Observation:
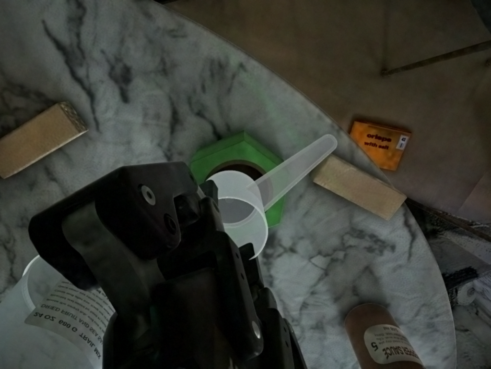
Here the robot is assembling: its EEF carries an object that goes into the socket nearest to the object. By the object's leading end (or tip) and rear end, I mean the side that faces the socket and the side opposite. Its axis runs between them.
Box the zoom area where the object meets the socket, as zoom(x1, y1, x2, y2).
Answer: zoom(160, 140, 300, 280)
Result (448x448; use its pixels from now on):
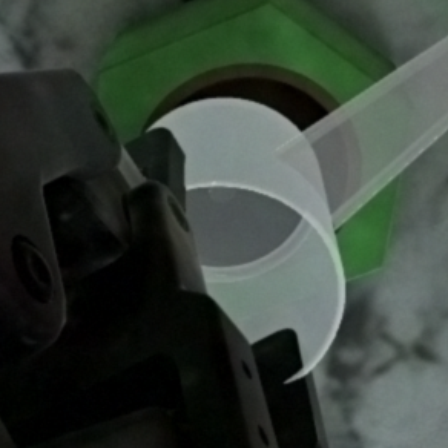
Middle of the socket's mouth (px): (247, 174)
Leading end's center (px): (222, 189)
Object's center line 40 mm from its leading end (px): (217, 278)
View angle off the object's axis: 24.6°
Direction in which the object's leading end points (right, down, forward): [-0.03, -0.37, 0.93]
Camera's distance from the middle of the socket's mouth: 21.2 cm
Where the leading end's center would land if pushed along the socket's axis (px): (222, 183)
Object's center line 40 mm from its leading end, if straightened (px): (214, 279)
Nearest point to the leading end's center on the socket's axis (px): (246, 180)
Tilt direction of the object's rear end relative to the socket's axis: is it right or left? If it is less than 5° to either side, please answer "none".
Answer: none
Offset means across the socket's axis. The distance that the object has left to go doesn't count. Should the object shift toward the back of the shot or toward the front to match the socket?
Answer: Toward the front
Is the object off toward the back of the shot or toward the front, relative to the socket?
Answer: Toward the back
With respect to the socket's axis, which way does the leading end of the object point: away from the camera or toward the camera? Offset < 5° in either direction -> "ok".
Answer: ok
